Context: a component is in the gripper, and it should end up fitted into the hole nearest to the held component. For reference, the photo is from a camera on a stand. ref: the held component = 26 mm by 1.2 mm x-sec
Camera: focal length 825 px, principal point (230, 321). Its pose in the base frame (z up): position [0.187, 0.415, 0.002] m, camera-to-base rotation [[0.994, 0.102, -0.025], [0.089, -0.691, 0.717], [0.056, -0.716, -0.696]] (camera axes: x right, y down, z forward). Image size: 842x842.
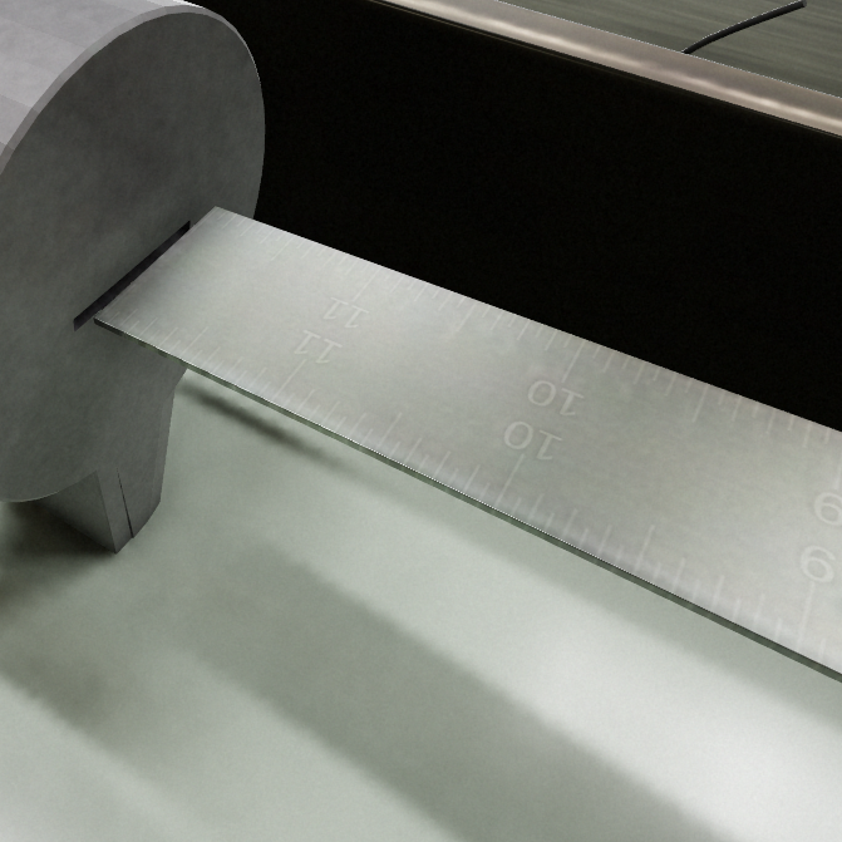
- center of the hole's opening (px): (136, 272)
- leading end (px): (158, 261)
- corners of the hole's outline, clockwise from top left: (73, 319), (190, 219), (189, 231), (74, 332)
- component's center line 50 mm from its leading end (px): (528, 414)
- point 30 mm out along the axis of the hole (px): (323, 361)
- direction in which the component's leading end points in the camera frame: [-0.82, -0.35, 0.46]
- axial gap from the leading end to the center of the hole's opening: 5.4 mm
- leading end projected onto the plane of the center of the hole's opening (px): (125, 245)
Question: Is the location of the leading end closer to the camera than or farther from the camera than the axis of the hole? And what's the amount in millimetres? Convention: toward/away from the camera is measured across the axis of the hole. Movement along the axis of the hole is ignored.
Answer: closer, 6.0 mm
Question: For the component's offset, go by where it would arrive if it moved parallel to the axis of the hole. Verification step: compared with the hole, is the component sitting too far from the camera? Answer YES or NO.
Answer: NO
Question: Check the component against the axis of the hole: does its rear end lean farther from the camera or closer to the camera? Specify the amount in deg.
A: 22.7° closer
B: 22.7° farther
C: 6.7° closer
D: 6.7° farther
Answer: C
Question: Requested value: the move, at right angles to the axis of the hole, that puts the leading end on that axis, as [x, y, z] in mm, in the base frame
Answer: [1.0, 1.9, -6.2]
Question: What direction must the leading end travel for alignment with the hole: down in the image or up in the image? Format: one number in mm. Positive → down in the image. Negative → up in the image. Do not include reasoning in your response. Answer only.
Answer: 2.7
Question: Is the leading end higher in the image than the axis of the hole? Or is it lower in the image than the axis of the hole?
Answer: higher
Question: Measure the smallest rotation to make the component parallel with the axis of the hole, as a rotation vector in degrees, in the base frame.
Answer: [3, 6, 3]
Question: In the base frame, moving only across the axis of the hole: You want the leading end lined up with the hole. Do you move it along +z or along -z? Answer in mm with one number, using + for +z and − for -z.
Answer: -6.2
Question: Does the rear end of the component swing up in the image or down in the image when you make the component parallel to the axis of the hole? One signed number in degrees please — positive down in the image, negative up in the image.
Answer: 1.9
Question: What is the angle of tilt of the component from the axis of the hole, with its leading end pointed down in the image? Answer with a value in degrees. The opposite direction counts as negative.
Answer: 1.9
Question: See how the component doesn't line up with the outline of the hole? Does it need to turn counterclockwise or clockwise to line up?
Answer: clockwise
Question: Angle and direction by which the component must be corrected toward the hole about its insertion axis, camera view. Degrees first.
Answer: 5.8° clockwise
